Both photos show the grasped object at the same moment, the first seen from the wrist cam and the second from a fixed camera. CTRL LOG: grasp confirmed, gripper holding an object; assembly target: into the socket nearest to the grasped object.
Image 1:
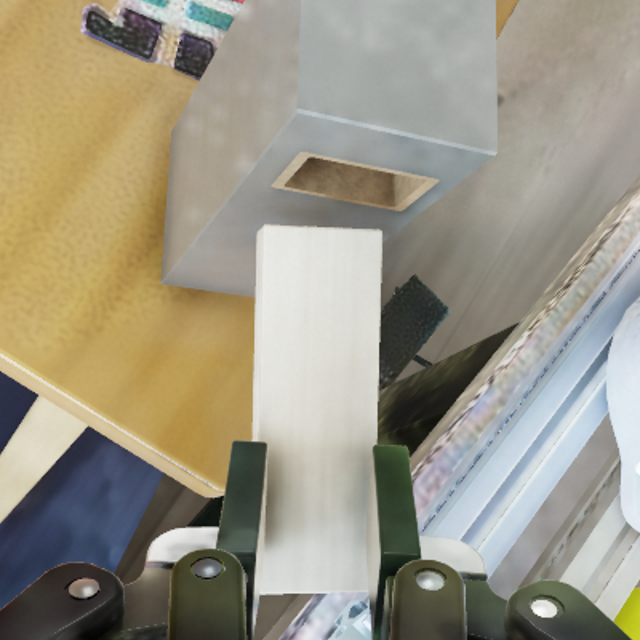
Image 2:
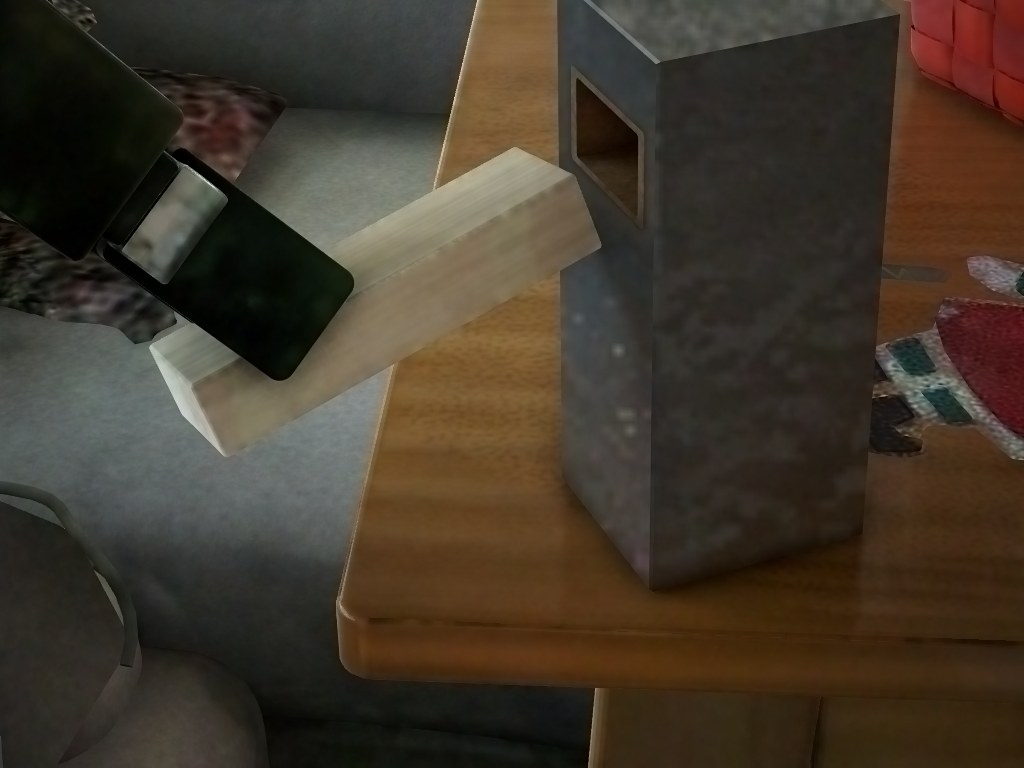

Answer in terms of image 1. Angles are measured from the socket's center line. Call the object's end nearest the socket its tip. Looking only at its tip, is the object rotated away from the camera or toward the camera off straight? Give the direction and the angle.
Toward the camera, 16°
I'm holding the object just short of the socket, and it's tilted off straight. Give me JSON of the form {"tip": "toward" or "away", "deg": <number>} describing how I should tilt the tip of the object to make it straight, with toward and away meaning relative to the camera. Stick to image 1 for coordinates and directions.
{"tip": "away", "deg": 16}
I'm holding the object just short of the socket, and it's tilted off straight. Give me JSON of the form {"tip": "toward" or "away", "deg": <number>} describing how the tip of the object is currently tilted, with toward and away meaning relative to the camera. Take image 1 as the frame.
{"tip": "toward", "deg": 16}
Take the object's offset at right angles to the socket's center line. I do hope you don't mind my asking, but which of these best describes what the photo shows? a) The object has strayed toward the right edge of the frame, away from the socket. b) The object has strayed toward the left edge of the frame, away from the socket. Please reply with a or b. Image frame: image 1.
b
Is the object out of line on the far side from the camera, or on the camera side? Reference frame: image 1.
On the far side from the camera, 8 mm.
